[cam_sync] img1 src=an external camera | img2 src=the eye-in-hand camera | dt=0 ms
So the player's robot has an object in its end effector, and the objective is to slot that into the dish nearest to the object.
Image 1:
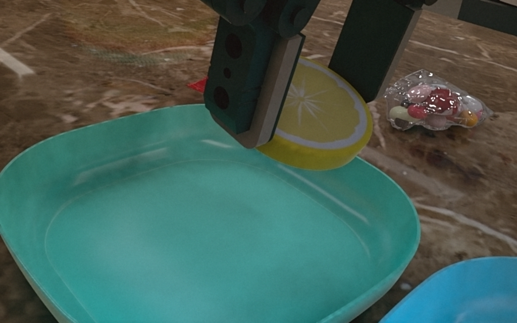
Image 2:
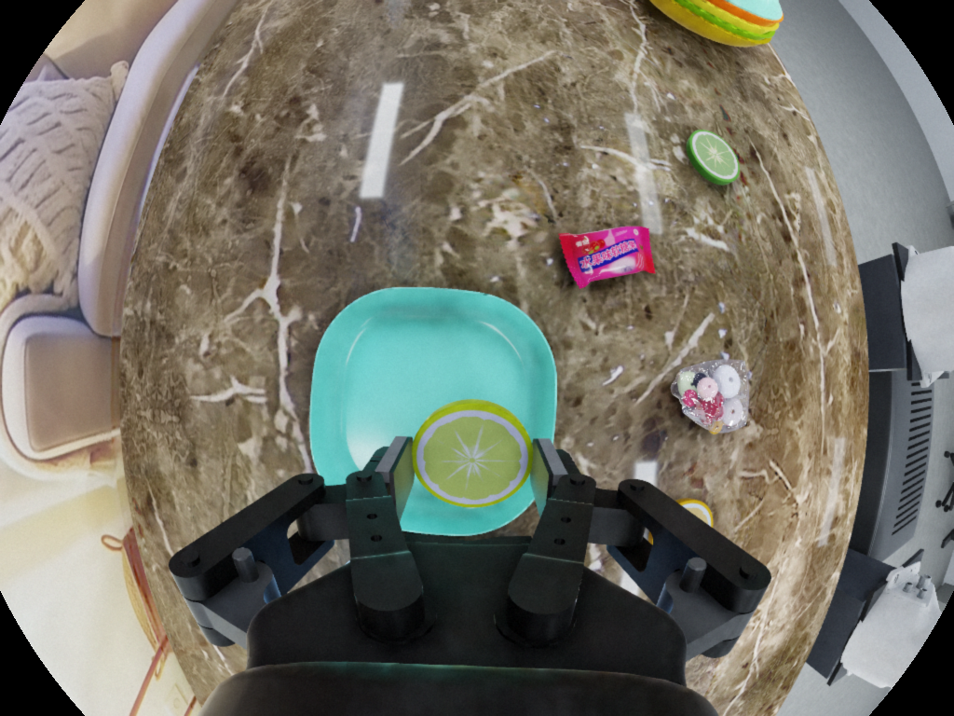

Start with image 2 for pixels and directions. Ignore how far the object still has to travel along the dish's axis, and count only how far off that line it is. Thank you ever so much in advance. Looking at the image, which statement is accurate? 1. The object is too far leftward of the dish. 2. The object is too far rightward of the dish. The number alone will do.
2
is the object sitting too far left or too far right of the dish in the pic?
too far right
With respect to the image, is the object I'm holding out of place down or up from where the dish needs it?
down
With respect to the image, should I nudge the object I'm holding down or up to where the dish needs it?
up
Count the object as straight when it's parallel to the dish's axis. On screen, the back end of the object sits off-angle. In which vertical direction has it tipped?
Down
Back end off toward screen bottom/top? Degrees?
Toward screen bottom, 19°
